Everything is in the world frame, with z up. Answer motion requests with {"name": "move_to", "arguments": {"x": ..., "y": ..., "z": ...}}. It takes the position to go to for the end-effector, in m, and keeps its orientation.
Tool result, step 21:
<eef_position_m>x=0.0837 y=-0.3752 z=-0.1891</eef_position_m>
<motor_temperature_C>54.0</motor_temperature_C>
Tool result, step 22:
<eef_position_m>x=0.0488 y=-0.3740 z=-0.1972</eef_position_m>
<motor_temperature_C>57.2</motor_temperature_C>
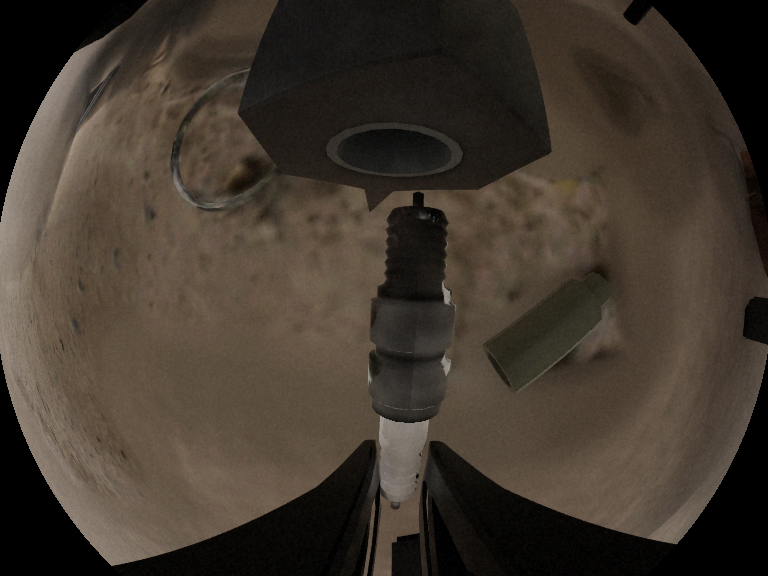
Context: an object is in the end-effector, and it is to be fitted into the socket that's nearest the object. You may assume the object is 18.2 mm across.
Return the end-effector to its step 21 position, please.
{"name": "move_to", "arguments": {"x": 0.0837, "y": -0.3752, "z": -0.1891}}

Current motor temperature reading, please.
57.2 C
